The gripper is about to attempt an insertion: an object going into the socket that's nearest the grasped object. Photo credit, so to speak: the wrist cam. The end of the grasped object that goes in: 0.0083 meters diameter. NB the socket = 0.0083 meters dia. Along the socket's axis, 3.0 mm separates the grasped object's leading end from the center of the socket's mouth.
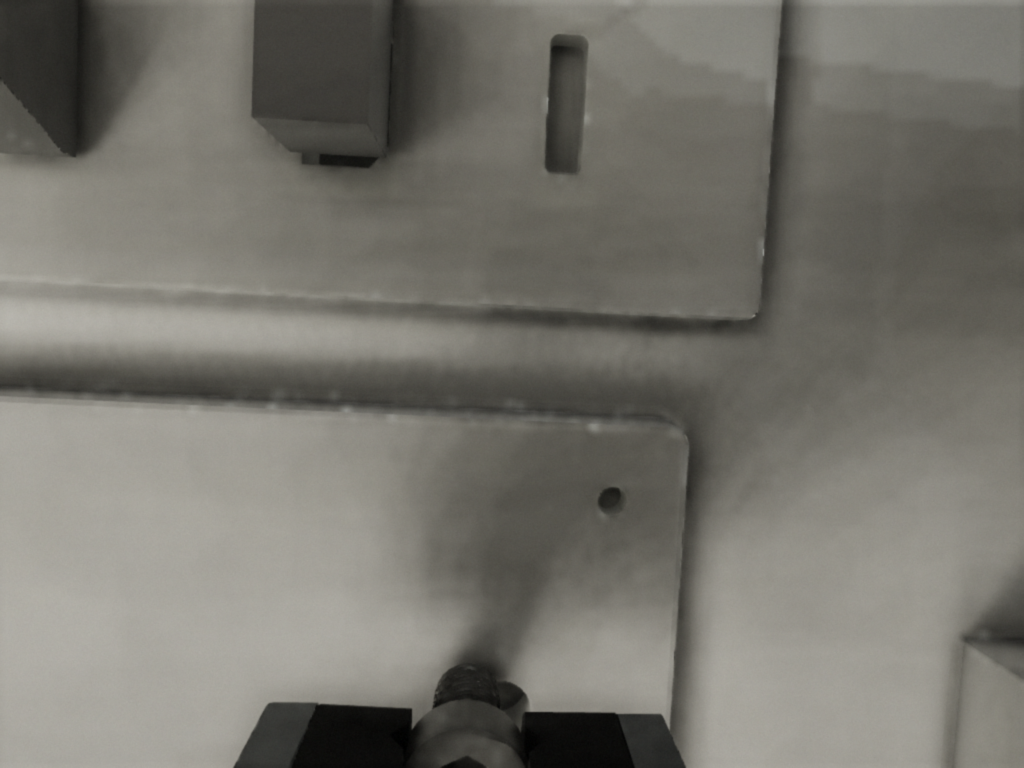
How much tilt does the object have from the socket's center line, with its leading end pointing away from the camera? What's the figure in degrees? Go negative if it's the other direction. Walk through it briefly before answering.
If it were straight, the object would be seen about 25° from end-on
It's seen about 19° from end-on
Its rear end leans 25 - 19 = 6° closer to the camera, so its leading end points farther from the camera
Answer: 6
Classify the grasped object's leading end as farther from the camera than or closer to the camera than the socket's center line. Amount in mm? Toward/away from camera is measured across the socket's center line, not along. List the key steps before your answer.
Leading end at (467, 694), socket at (499, 712)
Gap along the axis ≈ 3.0 mm
Pushed straight in, it lands at (467, 684)
Its miss has a component of 29.0 px closer to the camera
Scale that way ≈ 7.29 px/mm
Offset = 29.0 / 7.29 = 4.0 mm
Answer: 4.0 mm closer
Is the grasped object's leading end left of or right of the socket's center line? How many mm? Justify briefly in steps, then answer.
Leading end at (467, 694), socket at (499, 712)
Gap along the axis ≈ 3.0 mm
Pushed straight in, it lands at (467, 684)
Its miss has a component of 31.2 px left
Scale that way ≈ 7.54 px/mm
Offset = 31.2 / 7.54 = 4.1 mm
Answer: 4.1 mm left
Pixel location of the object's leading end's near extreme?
(466, 661)
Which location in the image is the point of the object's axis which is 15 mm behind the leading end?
(465, 740)
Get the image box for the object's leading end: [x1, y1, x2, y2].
[434, 661, 499, 727]
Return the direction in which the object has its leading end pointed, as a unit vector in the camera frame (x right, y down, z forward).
[-0.04, 0.04, 1.00]
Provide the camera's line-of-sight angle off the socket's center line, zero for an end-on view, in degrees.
26
